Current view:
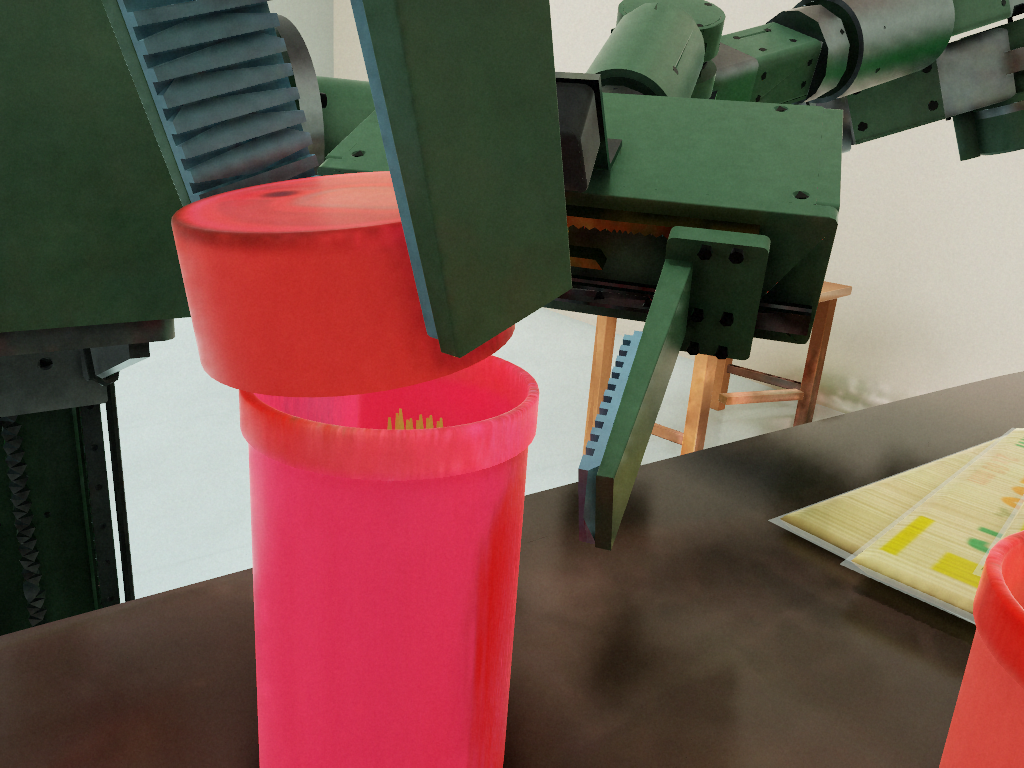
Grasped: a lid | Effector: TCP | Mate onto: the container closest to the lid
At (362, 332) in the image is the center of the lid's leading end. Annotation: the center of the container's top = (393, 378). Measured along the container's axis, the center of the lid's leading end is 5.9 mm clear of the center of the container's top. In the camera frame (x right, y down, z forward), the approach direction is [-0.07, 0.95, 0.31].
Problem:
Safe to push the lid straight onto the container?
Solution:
Not yet. Tilt the lid's back end 8° to the right and 5° further from the camera, pivoting on its lower end. Move the lid 5 mm to the right and 6 mm nearer to the camera. Then guide it straight on.
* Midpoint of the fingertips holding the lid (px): (371, 278)
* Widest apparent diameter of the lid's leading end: 316 px
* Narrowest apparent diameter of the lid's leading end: 104 px
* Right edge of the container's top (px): (538, 380)
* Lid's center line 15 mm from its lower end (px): (349, 243)
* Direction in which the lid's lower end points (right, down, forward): [0.05, 0.91, 0.41]
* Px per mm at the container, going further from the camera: 1.9
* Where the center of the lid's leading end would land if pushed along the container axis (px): (362, 365)
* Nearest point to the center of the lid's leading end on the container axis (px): (394, 343)
